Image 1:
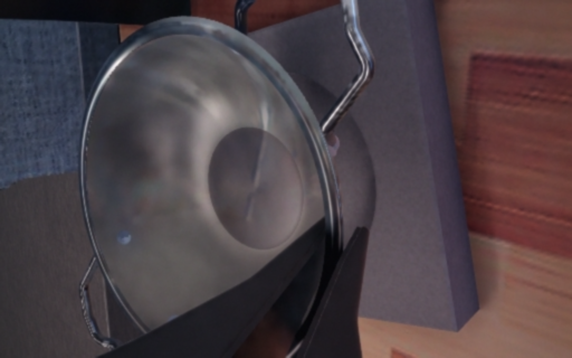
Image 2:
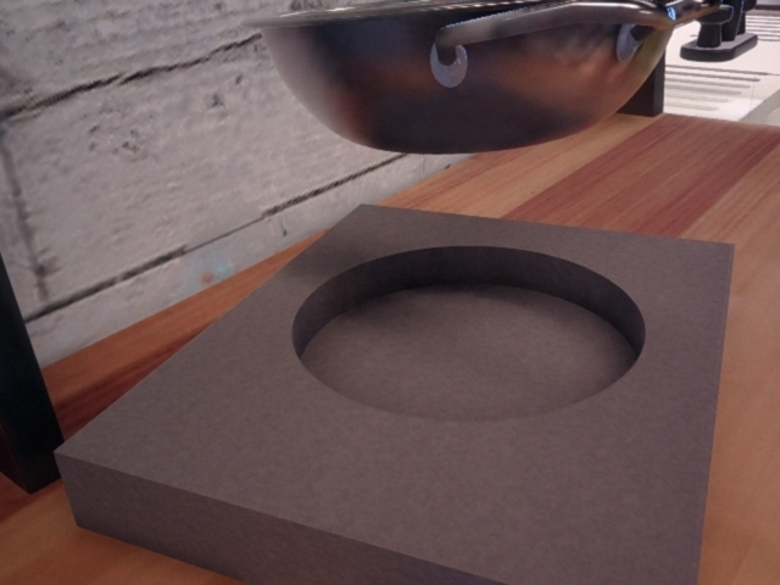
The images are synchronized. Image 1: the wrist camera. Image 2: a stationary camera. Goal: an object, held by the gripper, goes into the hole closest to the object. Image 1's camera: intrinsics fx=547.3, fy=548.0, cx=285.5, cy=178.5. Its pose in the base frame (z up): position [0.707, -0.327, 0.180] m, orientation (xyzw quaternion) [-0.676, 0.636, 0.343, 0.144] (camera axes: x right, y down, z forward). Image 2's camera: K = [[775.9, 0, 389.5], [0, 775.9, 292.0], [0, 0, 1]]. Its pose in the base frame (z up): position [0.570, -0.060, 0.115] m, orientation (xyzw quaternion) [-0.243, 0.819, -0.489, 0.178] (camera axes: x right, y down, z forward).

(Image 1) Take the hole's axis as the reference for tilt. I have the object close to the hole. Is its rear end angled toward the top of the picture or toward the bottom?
Top

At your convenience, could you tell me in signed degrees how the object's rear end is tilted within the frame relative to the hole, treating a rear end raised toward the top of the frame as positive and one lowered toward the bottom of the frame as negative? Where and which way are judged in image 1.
+3°

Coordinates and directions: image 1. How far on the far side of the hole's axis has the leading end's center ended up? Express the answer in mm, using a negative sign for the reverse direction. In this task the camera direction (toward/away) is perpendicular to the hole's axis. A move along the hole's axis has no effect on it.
-20.0

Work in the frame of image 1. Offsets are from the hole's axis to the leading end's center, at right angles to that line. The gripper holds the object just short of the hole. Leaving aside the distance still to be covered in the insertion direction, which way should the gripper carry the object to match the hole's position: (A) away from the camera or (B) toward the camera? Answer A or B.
A
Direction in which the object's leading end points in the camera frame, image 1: [0.60, -0.17, 0.78]
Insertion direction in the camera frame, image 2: [0.05, 0.89, 0.46]
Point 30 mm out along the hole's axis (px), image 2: [463, 192]
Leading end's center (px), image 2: [471, 135]
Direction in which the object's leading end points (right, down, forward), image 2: [0.09, 0.93, 0.36]
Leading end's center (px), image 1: [253, 187]
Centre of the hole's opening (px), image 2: [464, 316]
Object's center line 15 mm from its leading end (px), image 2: [468, 68]
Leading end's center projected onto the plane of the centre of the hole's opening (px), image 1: [324, 161]
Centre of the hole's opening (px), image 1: [286, 176]
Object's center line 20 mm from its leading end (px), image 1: [207, 200]
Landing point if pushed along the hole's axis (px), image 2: [472, 277]

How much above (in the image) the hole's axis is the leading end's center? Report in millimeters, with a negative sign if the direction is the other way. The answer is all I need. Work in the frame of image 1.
+0.3

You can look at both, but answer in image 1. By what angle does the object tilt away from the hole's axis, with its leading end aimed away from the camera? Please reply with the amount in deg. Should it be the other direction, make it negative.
+5

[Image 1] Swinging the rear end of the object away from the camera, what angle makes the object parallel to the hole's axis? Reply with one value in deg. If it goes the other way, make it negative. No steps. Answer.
+5
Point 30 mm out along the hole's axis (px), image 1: [229, 197]

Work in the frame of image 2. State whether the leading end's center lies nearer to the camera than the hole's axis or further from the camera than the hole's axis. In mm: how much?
20.0 mm further

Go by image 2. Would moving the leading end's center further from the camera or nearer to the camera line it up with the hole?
Nearer

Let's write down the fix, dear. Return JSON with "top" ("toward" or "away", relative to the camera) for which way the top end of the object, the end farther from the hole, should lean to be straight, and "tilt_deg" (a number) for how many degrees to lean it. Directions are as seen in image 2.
{"top": "toward", "tilt_deg": 6}

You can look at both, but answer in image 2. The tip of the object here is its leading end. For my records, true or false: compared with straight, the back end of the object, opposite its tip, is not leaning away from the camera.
False

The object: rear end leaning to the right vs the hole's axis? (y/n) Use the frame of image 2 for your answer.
No

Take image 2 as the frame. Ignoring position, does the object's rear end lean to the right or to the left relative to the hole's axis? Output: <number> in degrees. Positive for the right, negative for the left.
-2
